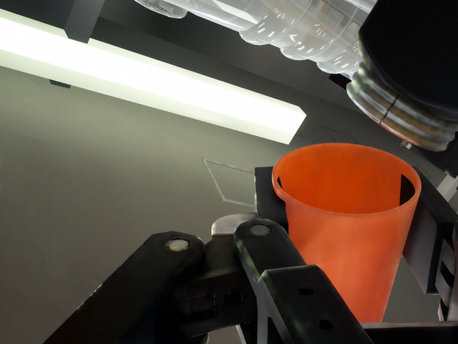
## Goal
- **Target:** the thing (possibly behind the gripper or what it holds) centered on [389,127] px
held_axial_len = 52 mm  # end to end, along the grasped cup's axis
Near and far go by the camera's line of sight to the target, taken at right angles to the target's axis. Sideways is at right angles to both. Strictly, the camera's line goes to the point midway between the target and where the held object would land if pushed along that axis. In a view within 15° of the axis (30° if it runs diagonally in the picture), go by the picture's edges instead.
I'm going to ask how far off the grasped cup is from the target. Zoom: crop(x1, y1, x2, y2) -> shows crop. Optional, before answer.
crop(198, 20, 458, 280)
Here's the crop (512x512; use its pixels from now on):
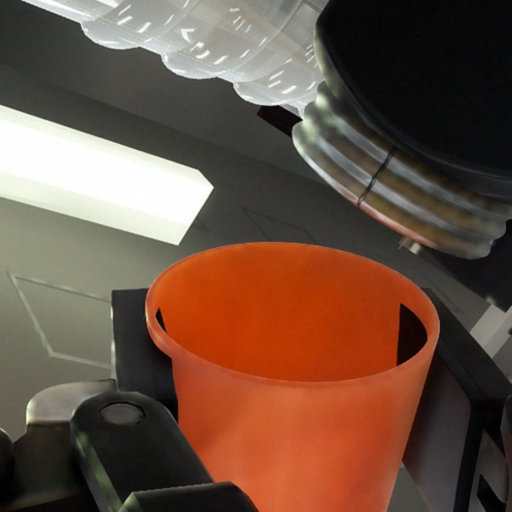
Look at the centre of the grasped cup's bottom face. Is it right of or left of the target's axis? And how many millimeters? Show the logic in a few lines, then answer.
Leading end at (290, 302), target at (377, 211)
Gap along the axis ≈ 16.4 mm
Pushed straight on, it lands at (356, 205)
Its miss has a component of 21.1 px left
Scale that way ≈ 7.54 px/mm
Offset = 21.1 / 7.54 = 2.8 mm
Answer: 2.8 mm left
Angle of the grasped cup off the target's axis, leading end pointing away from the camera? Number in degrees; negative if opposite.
-14
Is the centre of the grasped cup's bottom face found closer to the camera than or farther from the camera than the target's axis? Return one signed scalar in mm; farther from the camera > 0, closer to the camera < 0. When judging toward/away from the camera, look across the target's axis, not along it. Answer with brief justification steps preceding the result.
Leading end at (290, 302), target at (377, 211)
Gap along the axis ≈ 16.4 mm
Pushed straight on, it lands at (356, 205)
Its miss has a component of 5.8 px closer to the camera
Scale that way ≈ 1.52 px/mm
Offset = 5.8 / 1.52 = 3.8 mm
Answer: -3.8
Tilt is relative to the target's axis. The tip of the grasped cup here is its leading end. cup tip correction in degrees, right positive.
25
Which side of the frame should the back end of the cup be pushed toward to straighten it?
Left
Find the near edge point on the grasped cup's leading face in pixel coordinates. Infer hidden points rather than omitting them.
(256, 377)
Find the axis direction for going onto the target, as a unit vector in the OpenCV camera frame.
[0.46, -0.79, -0.41]
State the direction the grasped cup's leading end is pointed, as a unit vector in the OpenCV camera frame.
[-0.03, -0.88, -0.48]
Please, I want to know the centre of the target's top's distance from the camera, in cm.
15.1 cm
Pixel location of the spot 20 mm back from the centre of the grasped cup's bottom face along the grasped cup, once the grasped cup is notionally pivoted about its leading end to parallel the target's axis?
(216, 409)
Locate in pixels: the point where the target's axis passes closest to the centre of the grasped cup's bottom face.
(311, 306)
